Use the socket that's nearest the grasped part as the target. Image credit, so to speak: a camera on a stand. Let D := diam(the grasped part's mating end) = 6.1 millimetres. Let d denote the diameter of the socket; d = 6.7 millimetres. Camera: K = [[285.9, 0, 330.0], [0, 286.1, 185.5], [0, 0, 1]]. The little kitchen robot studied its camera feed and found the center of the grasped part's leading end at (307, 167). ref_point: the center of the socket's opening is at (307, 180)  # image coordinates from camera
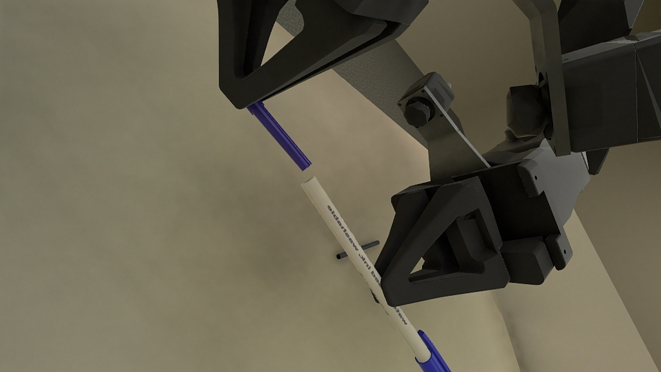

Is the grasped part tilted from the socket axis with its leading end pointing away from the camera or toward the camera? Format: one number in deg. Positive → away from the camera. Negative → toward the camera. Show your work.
If it were straight, the grasped part would be seen about 87° from end-on
It's seen about 93° from end-on
Its tail end leans 93 - 87 = 6° away from the camera, so its leading end points toward the camera
=> -6
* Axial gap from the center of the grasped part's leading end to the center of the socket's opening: 5.7 mm
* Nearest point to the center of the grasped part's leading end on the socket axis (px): (301, 171)
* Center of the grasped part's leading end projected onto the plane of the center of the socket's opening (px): (313, 177)
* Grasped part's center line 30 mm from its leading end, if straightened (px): (272, 114)
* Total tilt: 9 degrees
